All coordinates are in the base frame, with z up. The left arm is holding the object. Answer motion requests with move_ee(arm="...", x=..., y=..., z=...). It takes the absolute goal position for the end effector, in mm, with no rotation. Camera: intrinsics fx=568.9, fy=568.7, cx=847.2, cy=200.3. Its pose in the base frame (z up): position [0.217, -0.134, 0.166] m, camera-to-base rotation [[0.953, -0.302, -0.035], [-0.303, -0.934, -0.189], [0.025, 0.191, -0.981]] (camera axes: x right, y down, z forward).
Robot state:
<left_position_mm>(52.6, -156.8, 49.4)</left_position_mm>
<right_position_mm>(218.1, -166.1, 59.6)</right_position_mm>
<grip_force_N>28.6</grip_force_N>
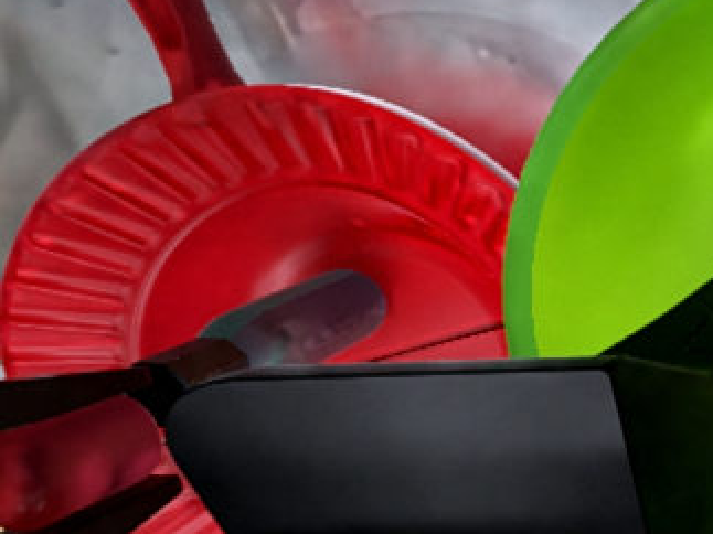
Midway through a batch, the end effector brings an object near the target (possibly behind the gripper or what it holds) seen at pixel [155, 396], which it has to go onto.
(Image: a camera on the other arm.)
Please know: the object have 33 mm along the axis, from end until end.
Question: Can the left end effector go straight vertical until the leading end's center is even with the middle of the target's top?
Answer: move_ee(arm="left", x=52.6, y=-156.8, z=43.4)
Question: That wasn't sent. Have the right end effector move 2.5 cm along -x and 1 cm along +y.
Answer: move_ee(arm="right", x=193.1, y=-156.1, z=59.6)
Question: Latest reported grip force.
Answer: 28.6 N
